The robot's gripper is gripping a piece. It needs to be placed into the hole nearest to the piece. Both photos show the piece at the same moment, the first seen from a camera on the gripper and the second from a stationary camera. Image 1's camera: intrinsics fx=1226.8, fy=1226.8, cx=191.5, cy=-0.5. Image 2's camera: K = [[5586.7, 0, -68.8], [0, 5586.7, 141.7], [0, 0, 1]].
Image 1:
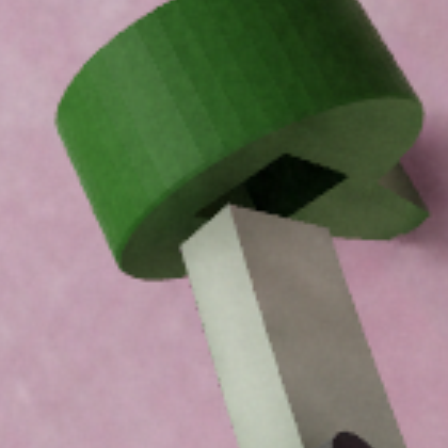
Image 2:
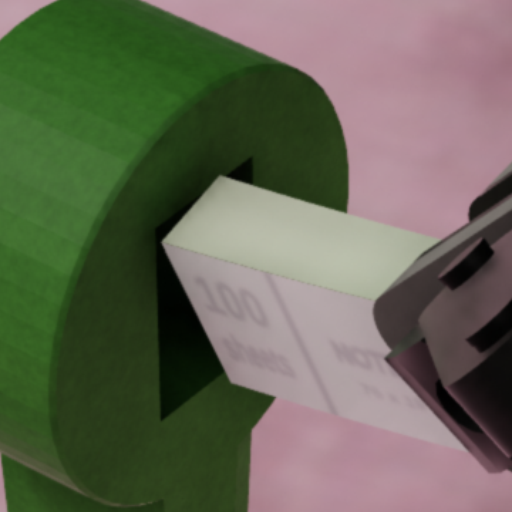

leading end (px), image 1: (255, 237)
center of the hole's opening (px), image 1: (275, 194)
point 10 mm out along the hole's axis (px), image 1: (309, 258)
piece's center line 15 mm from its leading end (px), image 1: (292, 339)
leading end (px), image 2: (225, 279)
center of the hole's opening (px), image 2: (206, 289)
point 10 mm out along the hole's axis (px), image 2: (286, 327)
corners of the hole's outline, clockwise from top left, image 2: (155, 228), (252, 155), (255, 347), (160, 421)
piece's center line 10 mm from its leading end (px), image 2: (301, 298)
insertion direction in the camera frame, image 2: [-0.75, -0.35, 0.55]
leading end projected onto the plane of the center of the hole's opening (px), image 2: (183, 260)
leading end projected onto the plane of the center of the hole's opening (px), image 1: (238, 203)
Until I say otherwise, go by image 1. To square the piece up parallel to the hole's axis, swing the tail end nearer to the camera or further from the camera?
further
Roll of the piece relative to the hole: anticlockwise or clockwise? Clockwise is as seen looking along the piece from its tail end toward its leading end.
anticlockwise
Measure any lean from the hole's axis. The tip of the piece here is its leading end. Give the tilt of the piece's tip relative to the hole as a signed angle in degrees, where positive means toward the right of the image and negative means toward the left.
+6°
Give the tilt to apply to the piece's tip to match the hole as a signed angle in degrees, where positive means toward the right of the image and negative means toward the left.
-6°
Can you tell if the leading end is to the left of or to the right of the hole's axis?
left
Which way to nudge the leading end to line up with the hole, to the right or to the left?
right
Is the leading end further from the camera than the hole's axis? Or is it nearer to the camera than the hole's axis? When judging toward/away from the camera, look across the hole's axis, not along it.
nearer
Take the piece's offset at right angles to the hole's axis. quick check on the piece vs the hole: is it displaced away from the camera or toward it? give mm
toward the camera, 4.2 mm
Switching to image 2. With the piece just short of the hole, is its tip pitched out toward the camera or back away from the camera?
Back away from the camera
